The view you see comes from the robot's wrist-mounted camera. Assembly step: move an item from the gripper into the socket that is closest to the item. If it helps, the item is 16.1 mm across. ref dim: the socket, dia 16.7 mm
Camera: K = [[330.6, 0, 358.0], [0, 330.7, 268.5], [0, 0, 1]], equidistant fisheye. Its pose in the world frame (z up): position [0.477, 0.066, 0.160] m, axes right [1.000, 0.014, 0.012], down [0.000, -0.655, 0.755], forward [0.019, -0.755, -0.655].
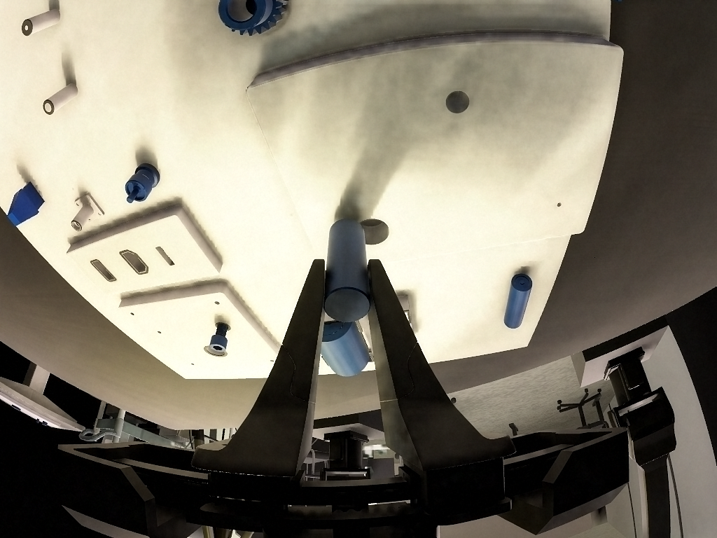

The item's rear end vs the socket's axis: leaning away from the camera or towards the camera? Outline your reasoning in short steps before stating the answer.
Leading end at x=346, y=233
30 mm back along its center line: x=346, y=272
If it were straight, that would be at x=345, y=285
The difference has a component of 11.2 px towards the camera
At about 1.63 px/mm, that's 11.2 / 1.63 = 6.9 mm
Its rear end leans asin(6.9 / 30) = 13° that way, so its leading end points away from the camera
=> towards
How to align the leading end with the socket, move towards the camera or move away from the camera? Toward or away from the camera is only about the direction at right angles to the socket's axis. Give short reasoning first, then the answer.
Leading end at x=346, y=233, socket at x=371, y=232
Gap along the axis ≈ 5.3 mm
Pushed straight in, it lands at x=346, y=226
Its miss has a component of 6.9 px towards the camera
Scale that way ≈ 1.56 px/mm
Offset = 6.9 / 1.56 = 4.4 mm
=> away
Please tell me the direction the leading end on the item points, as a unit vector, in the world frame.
[-0.02, -0.23, -0.97]
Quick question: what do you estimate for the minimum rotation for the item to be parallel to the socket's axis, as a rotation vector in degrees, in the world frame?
[13, -1, 0]
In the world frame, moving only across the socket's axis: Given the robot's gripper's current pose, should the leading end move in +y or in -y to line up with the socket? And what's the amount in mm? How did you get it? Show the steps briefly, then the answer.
Move right ≈ 11.7 mm, along [1.00, 0.03, 0.00]
Move away from the camera ≈ 4.4 mm, along [0.03, -1.00, 0.00]
y: 11.7 × 0.03 + 4.4 × -1.0 = -4.0 mm
=> 4.0 mm -y
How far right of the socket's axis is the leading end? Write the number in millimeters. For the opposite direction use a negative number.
-11.7
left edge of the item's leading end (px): x=329, y=234
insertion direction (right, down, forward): [-0.01, -0.76, 0.66]
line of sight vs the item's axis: 30°
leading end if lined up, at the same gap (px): x=372, y=240
